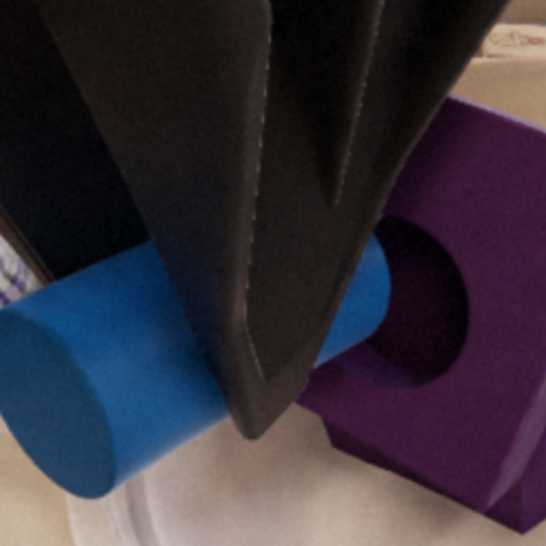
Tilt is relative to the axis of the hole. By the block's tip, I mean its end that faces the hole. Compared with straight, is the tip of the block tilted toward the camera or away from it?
The tip is tilted 10° toward the camera.

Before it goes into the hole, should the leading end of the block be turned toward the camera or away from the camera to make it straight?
away

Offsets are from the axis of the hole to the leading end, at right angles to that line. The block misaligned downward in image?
No

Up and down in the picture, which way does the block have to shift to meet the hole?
Down

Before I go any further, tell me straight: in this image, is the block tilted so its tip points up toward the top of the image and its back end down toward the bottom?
Yes

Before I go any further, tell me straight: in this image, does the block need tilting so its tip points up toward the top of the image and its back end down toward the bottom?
No

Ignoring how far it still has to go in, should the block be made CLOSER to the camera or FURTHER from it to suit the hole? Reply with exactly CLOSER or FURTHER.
CLOSER

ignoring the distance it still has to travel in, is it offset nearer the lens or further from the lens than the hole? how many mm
further from the lens, 7 mm
